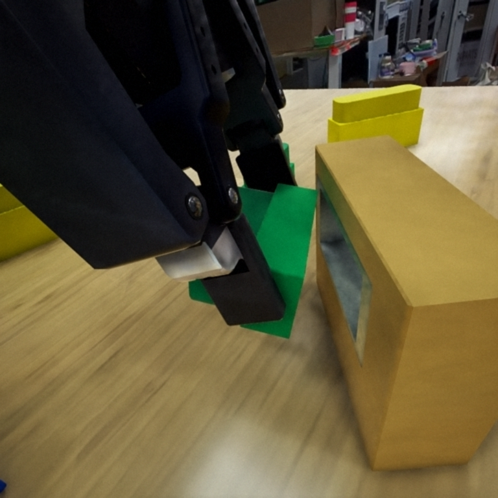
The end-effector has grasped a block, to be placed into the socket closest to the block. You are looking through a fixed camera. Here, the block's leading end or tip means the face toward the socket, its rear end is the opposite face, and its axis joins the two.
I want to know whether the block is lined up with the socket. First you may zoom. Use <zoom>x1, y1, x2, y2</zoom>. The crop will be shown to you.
<zoom>160, 90, 420, 350</zoom>
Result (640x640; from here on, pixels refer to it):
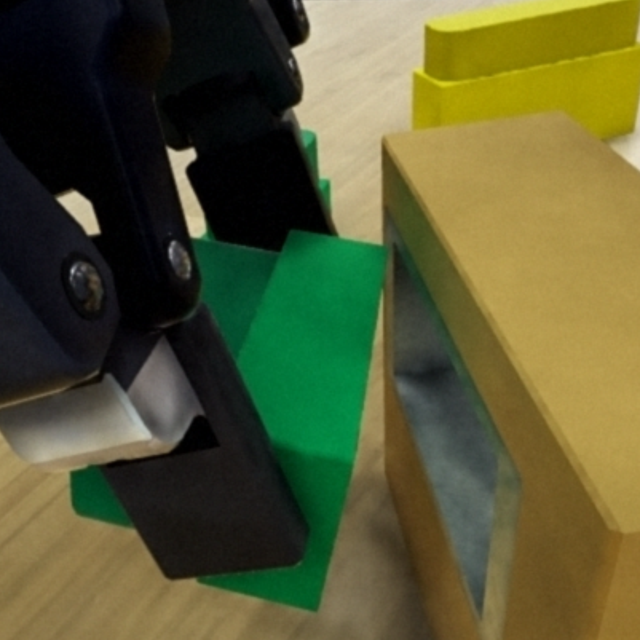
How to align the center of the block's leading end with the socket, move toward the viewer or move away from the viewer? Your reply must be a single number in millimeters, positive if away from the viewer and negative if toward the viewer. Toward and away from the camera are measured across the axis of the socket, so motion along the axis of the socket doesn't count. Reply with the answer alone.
1.4
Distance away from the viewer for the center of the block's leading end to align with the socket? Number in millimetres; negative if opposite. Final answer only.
1.4
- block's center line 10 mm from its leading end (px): x=299, y=396
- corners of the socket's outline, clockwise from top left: x=393, y=238, x=498, y=461, x=481, y=623, x=393, y=375
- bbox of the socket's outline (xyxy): [393, 238, 498, 623]
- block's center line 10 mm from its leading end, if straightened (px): x=298, y=415
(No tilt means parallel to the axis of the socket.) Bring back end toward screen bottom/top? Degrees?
Toward screen bottom, 18.8°
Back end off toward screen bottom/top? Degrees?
Toward screen top, 18.8°
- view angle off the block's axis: 88.2°
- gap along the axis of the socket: 12.6 mm
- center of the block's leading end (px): x=357, y=408
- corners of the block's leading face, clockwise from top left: x=389, y=244, x=355, y=459, x=316, y=615, x=358, y=378
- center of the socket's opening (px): x=431, y=406
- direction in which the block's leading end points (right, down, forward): [0.97, 0.20, -0.15]
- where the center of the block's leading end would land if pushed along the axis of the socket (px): x=432, y=399
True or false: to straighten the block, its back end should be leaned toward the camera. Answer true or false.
true
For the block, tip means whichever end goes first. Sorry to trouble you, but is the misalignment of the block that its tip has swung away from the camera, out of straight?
No
